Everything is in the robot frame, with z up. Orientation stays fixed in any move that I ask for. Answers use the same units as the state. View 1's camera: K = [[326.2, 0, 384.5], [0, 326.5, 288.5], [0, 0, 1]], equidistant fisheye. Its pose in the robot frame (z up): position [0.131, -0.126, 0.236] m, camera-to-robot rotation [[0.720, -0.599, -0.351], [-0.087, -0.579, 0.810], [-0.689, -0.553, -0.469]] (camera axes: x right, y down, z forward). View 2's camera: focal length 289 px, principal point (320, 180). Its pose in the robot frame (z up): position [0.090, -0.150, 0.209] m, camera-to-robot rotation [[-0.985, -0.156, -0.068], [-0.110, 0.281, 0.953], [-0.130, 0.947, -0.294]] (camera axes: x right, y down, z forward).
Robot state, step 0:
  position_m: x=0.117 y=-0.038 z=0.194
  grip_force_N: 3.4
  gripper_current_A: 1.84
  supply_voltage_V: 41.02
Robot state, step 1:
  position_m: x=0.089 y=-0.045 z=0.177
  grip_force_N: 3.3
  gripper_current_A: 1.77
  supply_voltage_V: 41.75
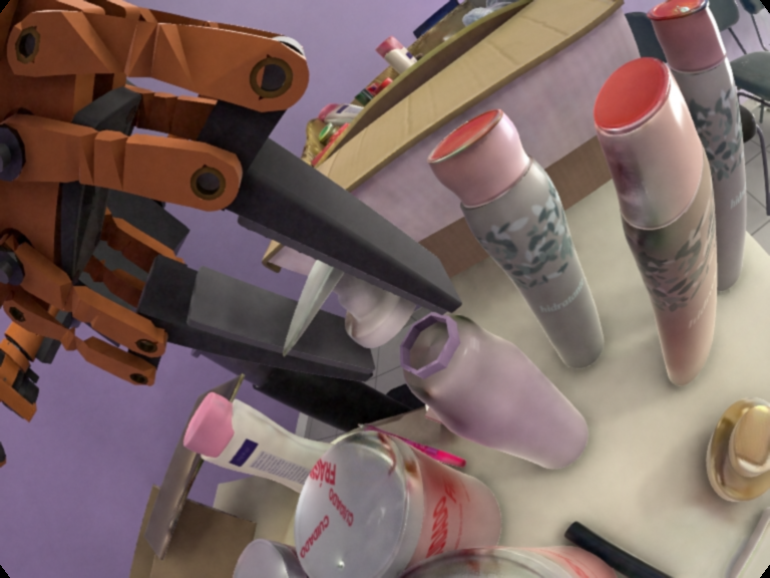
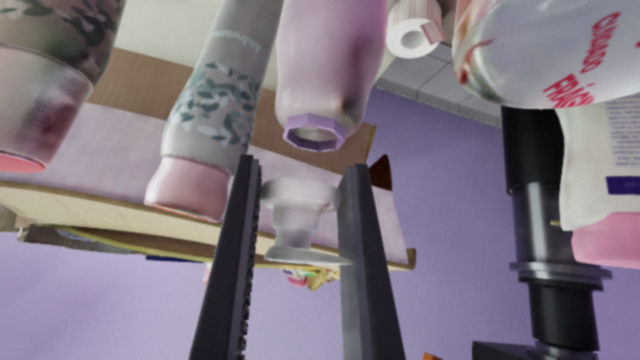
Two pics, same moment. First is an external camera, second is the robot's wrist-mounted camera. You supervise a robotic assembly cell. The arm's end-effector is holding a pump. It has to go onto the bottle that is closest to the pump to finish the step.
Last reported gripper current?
1.77 A
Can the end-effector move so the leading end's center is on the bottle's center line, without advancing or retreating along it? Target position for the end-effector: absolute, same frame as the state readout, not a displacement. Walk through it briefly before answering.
Now at x=0.089 y=-0.045 z=0.177
Move by x=-0.002 y=-0.001 z=0.000
x: 0.089 - 0.002 = 0.087
y: -0.045 - 0.001 = -0.046
z: 0.177 + 0.000 = 0.177
Final answer: x=0.087 y=-0.046 z=0.177
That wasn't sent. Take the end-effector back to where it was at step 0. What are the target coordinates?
x=0.117 y=-0.038 z=0.194
